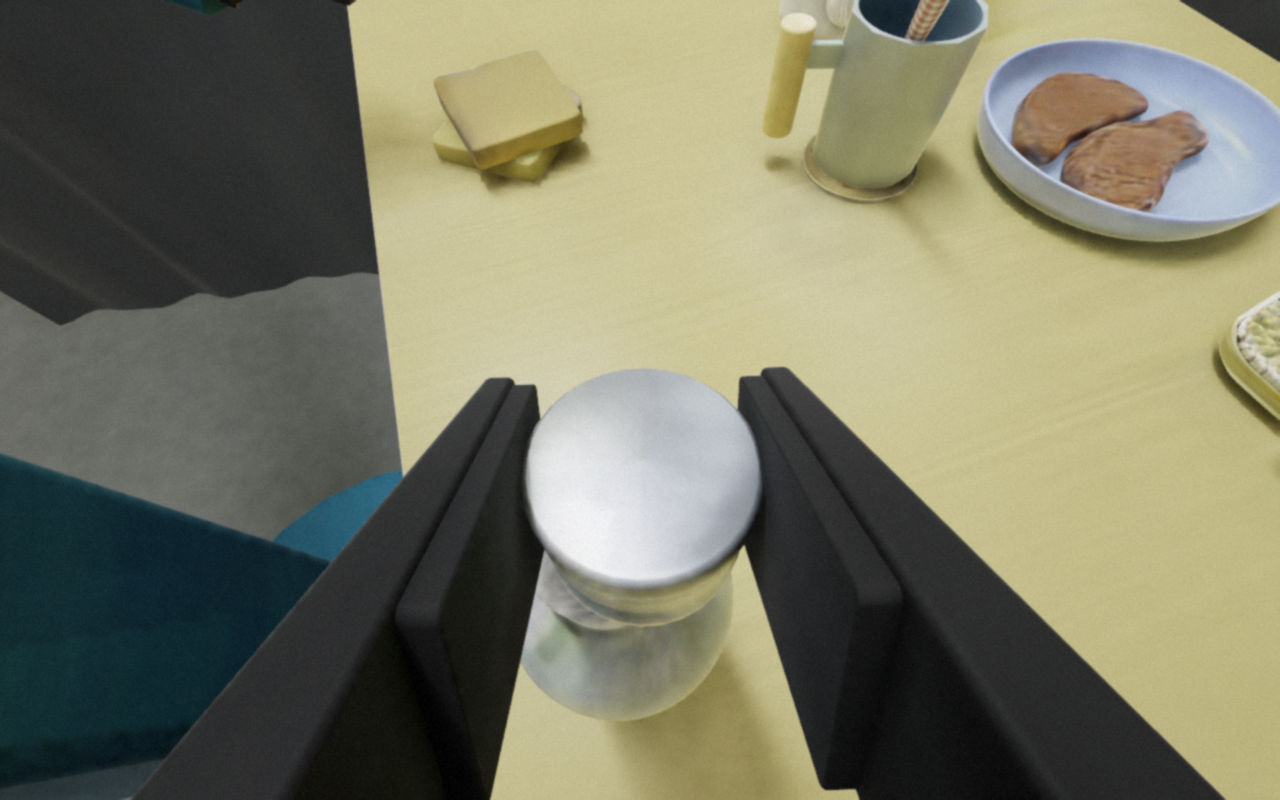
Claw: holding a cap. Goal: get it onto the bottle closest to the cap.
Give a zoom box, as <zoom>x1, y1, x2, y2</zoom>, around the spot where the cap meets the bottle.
<zoom>450, 320, 870, 740</zoom>
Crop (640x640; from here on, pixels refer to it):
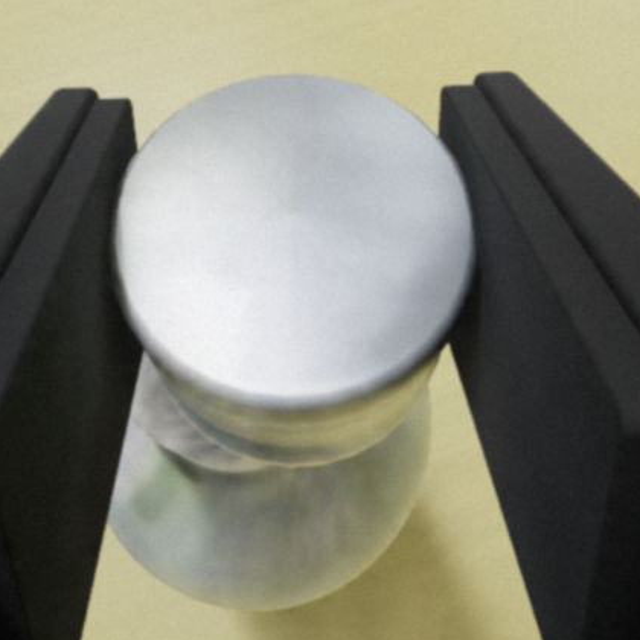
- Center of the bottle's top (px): (220, 336)
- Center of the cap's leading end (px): (295, 314)
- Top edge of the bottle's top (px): (224, 228)
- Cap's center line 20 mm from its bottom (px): (292, 227)
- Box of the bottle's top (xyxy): [108, 229, 333, 459]
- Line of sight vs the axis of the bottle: 14°
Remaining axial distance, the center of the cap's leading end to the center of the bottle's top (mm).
Hard to tell from nearly end-on: about 9 to 20 mm. A look from the side would help.
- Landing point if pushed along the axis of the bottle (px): (299, 347)
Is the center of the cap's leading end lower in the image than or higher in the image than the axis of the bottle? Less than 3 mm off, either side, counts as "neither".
neither
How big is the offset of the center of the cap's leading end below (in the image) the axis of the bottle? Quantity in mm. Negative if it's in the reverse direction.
1.3
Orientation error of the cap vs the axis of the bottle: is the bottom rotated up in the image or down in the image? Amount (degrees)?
Down, 6°
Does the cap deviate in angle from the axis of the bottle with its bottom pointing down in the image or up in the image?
Down
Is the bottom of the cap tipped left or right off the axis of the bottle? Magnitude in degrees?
Left, 1°
